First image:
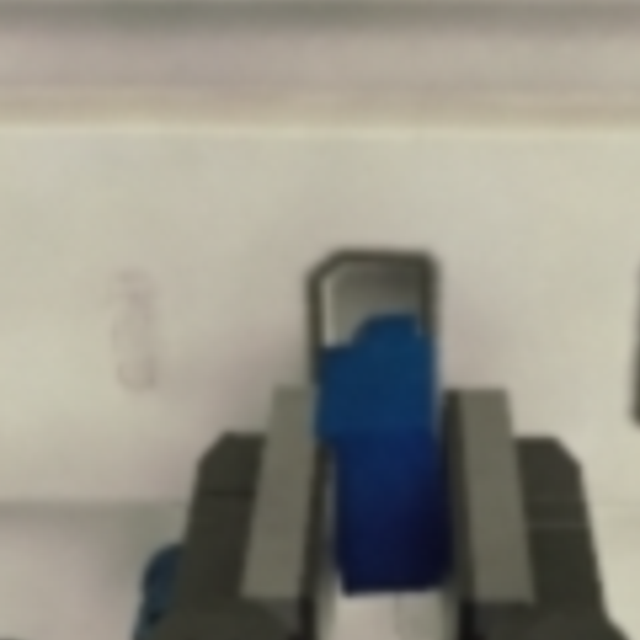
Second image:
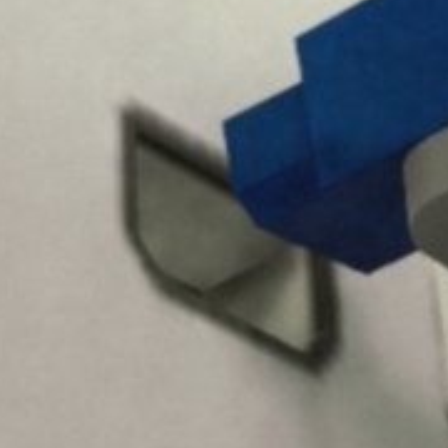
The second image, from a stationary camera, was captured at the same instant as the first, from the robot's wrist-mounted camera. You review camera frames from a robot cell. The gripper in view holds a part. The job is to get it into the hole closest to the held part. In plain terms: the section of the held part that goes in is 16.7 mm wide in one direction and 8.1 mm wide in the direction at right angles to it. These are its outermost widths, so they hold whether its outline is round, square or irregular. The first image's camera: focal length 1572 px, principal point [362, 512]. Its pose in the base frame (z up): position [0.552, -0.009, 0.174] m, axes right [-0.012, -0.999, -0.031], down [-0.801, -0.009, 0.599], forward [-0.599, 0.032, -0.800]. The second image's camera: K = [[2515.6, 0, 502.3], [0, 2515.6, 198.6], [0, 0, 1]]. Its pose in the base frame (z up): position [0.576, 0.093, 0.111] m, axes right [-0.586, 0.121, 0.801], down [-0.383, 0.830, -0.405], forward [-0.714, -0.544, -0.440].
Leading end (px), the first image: [391, 378]

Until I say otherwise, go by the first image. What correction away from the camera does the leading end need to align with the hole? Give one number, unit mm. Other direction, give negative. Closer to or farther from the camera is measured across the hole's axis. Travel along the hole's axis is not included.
-2

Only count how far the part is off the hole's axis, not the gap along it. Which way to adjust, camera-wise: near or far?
Near.
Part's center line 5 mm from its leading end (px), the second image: [358, 176]

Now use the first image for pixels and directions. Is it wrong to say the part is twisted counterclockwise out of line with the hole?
No
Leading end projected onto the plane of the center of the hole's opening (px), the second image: [252, 231]
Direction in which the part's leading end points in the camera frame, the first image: [0.04, -0.61, 0.79]
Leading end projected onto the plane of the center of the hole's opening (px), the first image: [392, 356]
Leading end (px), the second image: [304, 204]
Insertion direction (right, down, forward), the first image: [0.03, -0.60, 0.80]
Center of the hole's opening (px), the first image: [371, 340]

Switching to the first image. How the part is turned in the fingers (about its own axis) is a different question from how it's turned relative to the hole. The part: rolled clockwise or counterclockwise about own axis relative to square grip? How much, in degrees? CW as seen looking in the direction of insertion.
7.3 deg counterclockwise
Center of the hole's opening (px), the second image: [234, 248]
